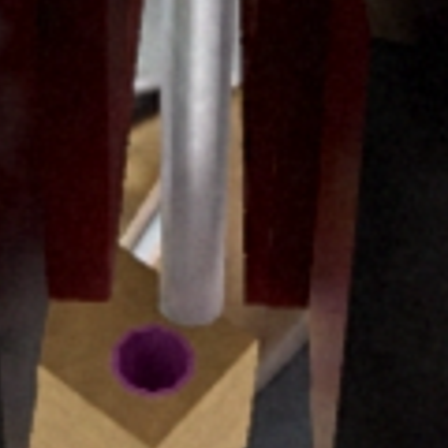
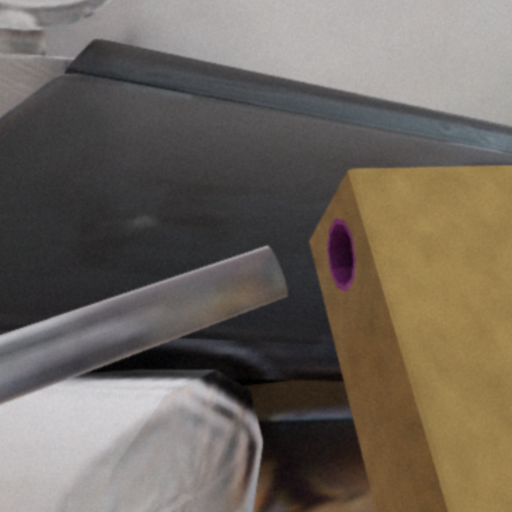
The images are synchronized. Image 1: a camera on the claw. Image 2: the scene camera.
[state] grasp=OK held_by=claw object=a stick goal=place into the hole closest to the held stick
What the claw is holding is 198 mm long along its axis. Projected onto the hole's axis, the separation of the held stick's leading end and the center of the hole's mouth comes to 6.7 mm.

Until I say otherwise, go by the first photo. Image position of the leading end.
(191, 305)
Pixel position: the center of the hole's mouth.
(152, 360)
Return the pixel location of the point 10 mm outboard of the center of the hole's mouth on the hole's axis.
(152, 315)
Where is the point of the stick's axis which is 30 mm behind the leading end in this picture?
(197, 82)
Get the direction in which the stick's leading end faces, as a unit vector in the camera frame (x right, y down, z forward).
[-0.01, 0.89, 0.45]
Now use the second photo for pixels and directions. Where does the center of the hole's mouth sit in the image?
(340, 254)
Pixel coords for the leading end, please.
(278, 270)
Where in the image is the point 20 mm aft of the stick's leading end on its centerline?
(107, 331)
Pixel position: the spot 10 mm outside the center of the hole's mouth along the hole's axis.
(262, 262)
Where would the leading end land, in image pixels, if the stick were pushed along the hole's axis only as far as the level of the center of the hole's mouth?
(327, 265)
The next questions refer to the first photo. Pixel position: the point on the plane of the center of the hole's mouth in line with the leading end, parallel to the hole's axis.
(189, 335)
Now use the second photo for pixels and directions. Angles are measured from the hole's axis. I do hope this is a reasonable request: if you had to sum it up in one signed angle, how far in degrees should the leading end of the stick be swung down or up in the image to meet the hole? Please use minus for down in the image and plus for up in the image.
-14°
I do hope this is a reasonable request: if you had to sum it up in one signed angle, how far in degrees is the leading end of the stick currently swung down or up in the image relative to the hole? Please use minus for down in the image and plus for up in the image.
+14°
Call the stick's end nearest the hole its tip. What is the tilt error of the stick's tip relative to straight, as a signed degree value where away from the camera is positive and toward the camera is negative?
-7°
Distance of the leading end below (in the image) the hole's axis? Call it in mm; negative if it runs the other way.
+1
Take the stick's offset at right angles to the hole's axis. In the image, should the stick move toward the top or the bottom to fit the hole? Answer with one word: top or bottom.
top
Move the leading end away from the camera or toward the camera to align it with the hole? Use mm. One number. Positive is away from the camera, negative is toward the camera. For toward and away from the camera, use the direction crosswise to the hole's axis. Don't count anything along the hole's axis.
-5
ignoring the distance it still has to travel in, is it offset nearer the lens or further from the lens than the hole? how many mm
further from the lens, 5 mm
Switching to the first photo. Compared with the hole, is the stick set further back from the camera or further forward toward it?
Further back
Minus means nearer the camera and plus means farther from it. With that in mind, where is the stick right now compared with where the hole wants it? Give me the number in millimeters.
+3 mm
